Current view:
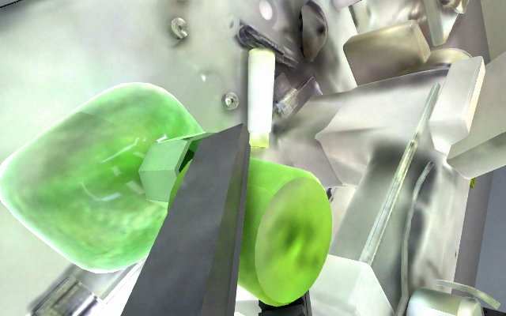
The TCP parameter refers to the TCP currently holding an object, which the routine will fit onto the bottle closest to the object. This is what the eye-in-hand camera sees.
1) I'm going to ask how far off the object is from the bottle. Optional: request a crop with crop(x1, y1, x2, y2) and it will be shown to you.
crop(100, 36, 380, 316)
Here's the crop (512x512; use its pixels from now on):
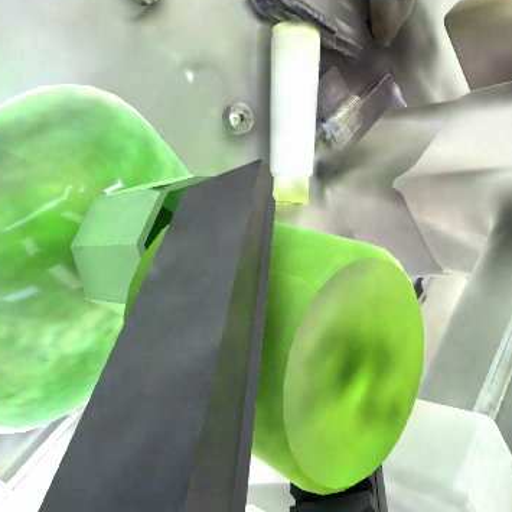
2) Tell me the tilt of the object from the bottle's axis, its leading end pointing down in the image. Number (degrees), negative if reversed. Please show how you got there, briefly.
Leading end at (214,306)
30 mm back along its center line: (348,346)
If it were straight, that would be at (345,323)
The difference has a component of 24.2 px down in the image
At about 7.44 px/mm, that's 24.2 / 7.44 = 3.3 mm
Its tail end leans asin(3.3 / 30) = 6° that way, so its leading end points up in the image
=> -6
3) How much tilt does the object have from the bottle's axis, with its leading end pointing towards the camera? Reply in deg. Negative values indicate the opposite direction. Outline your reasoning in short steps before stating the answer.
If it were straight, the object would be seen about 37° from end-on
It's seen about 40° from end-on
Its tail end leans 40 - 37 = 3° away from the camera, so its leading end points towards the camera
=> 3
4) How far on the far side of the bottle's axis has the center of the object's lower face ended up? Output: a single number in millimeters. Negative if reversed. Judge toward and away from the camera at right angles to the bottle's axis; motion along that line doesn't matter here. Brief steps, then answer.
Leading end at (214,306), bottle at (210,249)
Gap along the axis ≈ 7.4 mm
Pushed straight on, it lands at (191,303)
Its miss has a component of 14.6 px towards the camera
Scale that way ≈ 4.36 px/mm
Offset = 14.6 / 4.36 = 3.3 mm
=> -3.3
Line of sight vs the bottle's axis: 36 degrees
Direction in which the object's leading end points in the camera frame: [-0.70, -0.07, 0.71]
